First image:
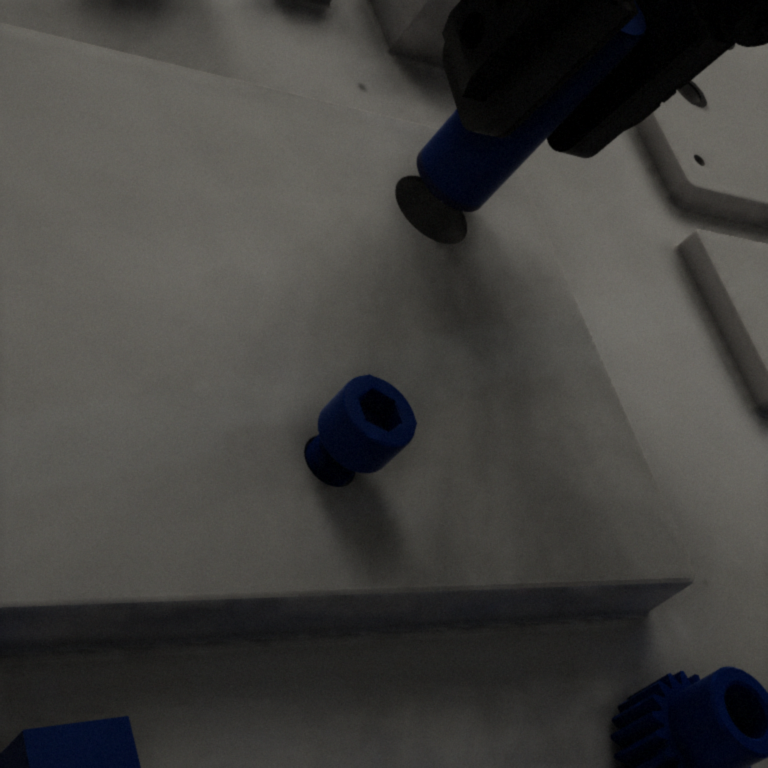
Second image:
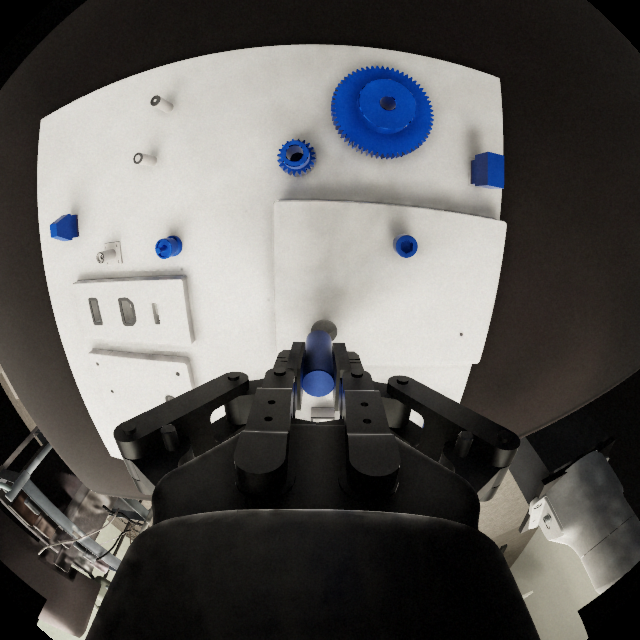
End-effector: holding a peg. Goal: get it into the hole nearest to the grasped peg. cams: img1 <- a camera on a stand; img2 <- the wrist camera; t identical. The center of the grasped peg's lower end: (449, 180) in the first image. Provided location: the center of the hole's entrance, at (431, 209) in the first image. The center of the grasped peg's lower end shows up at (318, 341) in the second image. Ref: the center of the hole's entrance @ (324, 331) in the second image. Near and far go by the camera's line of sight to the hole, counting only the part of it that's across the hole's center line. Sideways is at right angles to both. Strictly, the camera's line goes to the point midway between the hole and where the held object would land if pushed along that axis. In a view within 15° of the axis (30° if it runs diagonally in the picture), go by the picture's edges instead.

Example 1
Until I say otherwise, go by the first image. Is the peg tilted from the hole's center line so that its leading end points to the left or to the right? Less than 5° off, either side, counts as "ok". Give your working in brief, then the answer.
Leading end at (449, 180)
10 mm back along its center line: (479, 147)
If it were straight, that would be at (479, 147)
The difference has a component of 0.5 px to the right
At about 5.23 px/mm, that's 0.5 / 5.23 = 0.1 mm
Its rear end leans asin(0.1 / 10) = 1° that way, so its leading end points to the left
So: ok

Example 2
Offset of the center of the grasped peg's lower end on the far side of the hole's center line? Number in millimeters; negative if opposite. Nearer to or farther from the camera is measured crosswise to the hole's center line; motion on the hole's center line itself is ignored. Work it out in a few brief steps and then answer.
The first image: leading end at (449, 180), hole at (431, 209)
The second image: leading end at (318, 341), hole at (324, 331)
Let g be the gap along the axis, d the offset away from the first image's camera, and s the offset to the right in the first image
s ≈ -1.2 mm
In the first image it looks 6.4 mm out along the axis: 0.84 g + 0.55 d = 6.4
In the second image it looks -3.4 mm across the axis (right is positive): -0.77 d - 0.64 s = -3.4
Solving: g = 4.1 mm, d = 5.4 mm
So: 5.4
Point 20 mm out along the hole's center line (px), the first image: (492, 141)
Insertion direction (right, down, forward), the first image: [-0.54, 0.54, 0.64]
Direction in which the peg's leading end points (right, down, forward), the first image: [-0.54, 0.53, 0.66]
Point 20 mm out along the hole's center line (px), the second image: (324, 346)
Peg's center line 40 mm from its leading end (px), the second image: (318, 374)
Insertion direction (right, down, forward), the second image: [0.01, -0.37, 0.93]
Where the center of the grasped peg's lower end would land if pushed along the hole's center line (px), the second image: (318, 338)
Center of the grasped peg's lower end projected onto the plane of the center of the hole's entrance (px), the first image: (437, 193)

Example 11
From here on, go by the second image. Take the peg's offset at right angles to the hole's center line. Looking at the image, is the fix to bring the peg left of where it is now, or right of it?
The fix is to bring it right.

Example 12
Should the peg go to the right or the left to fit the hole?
It should go to the right.
